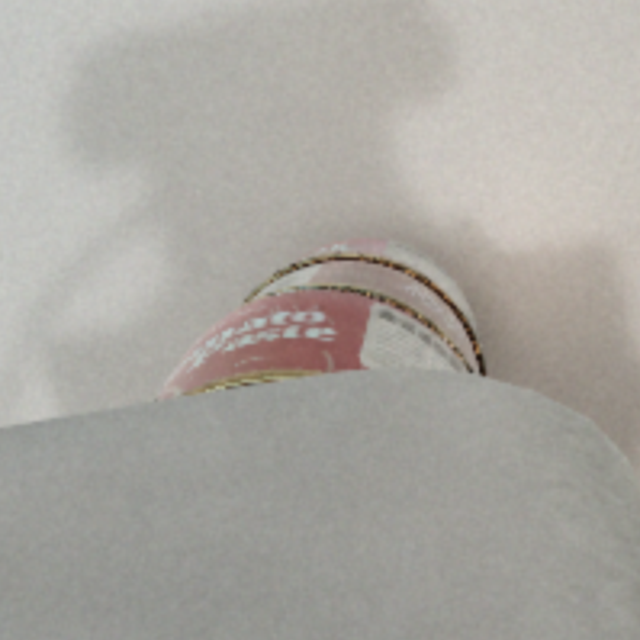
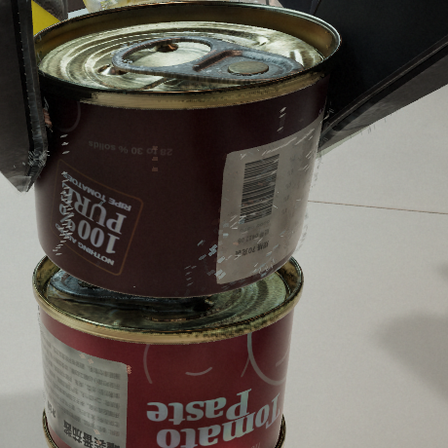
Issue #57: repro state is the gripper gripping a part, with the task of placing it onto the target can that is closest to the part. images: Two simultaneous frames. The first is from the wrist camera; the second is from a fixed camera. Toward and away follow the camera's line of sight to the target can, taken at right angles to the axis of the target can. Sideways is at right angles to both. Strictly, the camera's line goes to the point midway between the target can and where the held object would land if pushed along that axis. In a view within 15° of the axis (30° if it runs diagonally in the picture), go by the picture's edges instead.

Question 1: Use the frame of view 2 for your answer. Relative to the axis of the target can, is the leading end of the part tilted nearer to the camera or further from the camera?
Further

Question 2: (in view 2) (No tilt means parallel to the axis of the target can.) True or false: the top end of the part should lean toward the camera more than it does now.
False

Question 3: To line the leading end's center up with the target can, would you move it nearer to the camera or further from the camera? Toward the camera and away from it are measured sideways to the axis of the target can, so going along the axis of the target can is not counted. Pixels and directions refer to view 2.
Nearer

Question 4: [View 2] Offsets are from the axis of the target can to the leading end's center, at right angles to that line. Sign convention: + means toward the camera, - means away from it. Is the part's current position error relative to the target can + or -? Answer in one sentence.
The error is -.

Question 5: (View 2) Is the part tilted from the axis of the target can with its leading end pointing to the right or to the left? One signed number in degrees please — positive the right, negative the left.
-2

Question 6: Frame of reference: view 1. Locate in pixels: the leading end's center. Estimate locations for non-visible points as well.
(327, 445)

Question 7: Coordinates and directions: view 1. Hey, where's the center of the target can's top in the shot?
(326, 450)

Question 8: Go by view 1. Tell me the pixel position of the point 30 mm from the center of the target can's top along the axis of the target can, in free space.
(301, 515)

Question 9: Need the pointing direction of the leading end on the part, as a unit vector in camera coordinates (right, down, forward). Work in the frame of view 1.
[0.09, -0.48, 0.87]

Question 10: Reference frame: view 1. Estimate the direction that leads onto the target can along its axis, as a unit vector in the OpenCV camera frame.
[0.11, -0.35, 0.93]

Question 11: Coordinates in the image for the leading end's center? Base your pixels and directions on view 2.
(165, 234)

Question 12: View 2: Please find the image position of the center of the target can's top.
(162, 269)

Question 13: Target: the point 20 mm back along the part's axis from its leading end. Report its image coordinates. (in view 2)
(171, 142)

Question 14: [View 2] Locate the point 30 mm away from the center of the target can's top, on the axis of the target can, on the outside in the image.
(164, 123)

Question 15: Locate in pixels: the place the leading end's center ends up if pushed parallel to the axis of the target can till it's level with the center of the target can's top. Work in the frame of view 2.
(165, 263)

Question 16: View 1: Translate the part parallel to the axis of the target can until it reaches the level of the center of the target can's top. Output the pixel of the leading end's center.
(332, 433)
